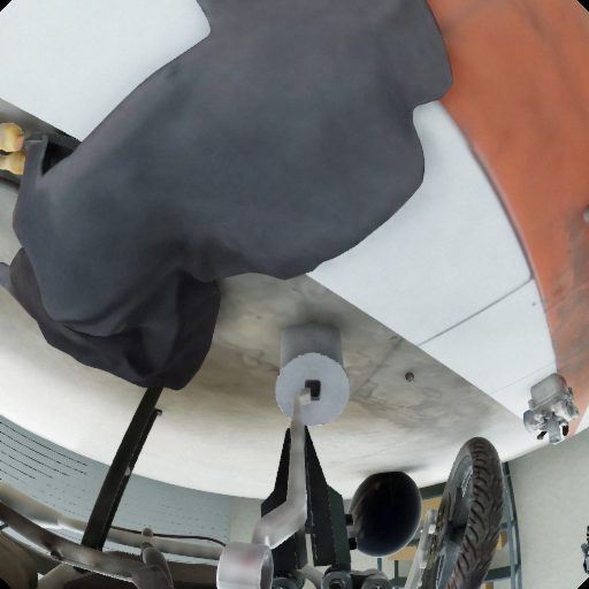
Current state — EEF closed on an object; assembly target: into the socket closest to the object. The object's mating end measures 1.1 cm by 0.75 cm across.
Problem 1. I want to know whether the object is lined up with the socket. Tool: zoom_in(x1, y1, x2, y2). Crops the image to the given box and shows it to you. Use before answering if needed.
zoom_in(250, 330, 370, 450)
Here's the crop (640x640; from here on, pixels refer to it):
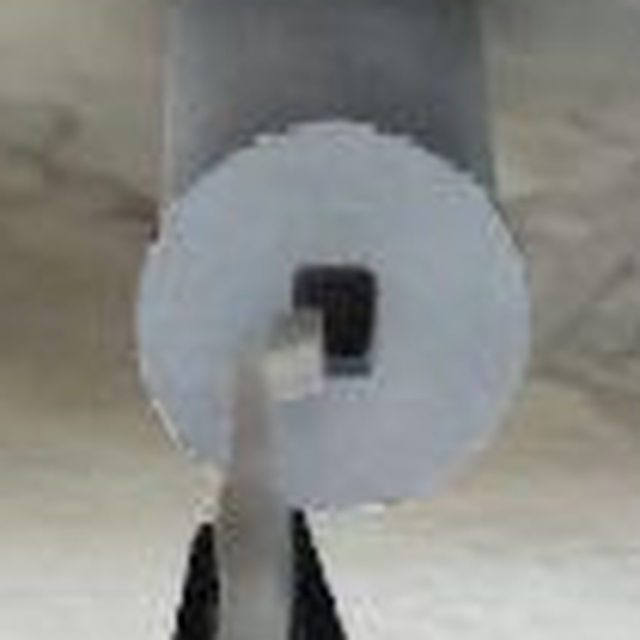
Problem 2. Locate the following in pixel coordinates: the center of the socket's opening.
(333, 322)
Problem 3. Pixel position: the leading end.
(298, 343)
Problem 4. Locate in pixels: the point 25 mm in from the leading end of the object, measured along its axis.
(301, 388)
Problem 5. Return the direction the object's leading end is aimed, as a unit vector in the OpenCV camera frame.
[0.02, 0.14, 0.99]
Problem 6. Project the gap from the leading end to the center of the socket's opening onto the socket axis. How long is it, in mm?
Hard to tell when looking along the axis: roughly 0 to 8 mm. A side view would settle it.
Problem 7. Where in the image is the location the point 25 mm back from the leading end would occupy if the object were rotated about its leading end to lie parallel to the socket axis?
(295, 376)
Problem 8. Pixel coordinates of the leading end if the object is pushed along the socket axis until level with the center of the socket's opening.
(298, 341)
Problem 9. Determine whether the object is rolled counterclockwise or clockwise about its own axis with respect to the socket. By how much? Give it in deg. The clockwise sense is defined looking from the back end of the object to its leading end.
4.5 degrees counterclockwise
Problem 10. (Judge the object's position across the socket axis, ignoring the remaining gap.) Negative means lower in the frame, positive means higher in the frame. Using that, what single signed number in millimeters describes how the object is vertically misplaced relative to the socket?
-2.5 mm
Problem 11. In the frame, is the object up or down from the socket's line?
It's down from the line in the frame.
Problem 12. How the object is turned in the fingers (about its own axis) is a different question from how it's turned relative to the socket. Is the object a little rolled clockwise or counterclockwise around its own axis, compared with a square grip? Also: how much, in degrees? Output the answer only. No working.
5.5 degrees clockwise
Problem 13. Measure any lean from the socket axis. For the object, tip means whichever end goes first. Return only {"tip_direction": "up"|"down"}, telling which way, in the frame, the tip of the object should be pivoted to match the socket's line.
{"tip_direction": "down"}
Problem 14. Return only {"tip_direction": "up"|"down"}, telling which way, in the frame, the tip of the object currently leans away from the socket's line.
{"tip_direction": "up"}
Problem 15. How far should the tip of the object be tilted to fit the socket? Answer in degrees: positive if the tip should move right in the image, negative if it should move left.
+1.6°
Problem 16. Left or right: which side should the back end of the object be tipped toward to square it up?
Left
